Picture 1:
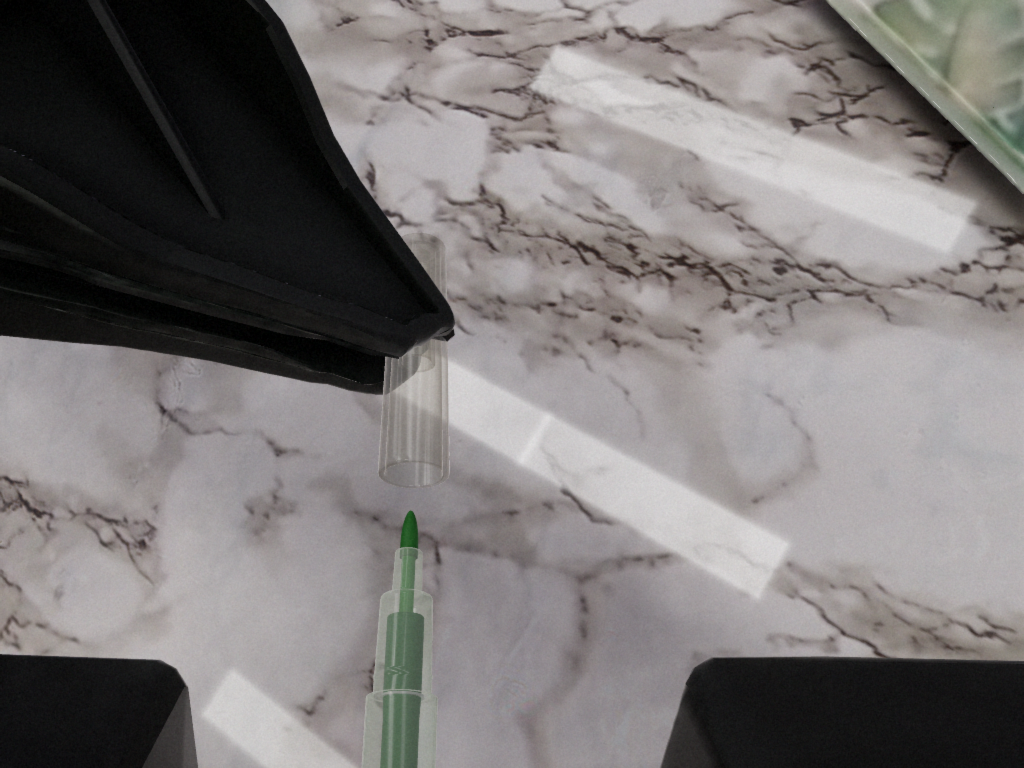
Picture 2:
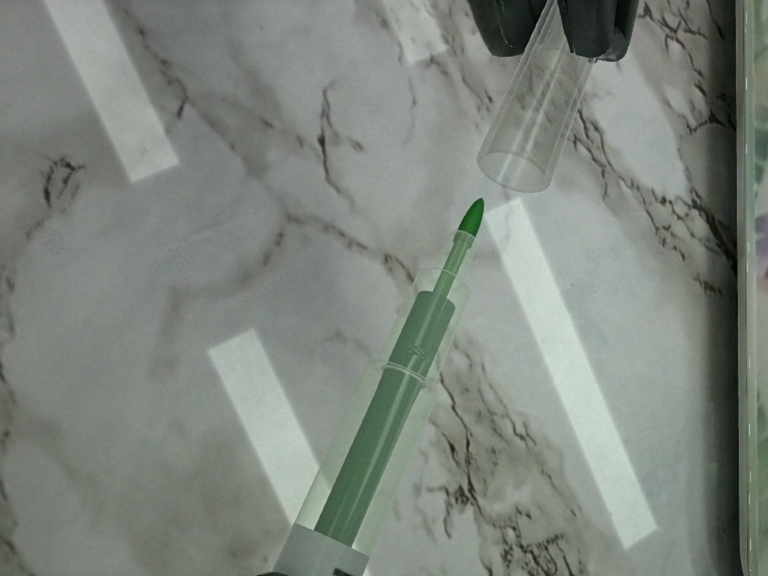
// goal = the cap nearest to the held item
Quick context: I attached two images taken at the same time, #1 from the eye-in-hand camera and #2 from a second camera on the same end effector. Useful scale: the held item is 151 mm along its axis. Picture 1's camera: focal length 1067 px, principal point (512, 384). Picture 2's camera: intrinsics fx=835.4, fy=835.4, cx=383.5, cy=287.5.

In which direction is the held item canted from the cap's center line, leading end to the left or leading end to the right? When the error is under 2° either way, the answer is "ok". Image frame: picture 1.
ok
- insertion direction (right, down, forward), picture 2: [0.39, -0.87, 0.30]
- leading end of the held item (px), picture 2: (482, 198)
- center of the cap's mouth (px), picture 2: (512, 171)
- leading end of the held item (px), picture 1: (410, 510)
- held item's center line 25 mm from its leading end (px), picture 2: (409, 362)

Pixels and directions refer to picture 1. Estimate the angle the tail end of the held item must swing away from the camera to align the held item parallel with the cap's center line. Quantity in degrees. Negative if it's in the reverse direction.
0
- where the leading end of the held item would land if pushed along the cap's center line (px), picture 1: (411, 483)

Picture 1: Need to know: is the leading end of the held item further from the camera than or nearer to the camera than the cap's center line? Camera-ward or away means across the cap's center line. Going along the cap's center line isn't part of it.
further
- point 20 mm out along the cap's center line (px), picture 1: (410, 608)
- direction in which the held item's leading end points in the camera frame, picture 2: [0.40, -0.86, 0.32]
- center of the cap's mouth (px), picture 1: (413, 474)
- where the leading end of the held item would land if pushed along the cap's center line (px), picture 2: (493, 171)

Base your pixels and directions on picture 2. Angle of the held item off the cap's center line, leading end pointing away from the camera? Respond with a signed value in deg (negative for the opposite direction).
1
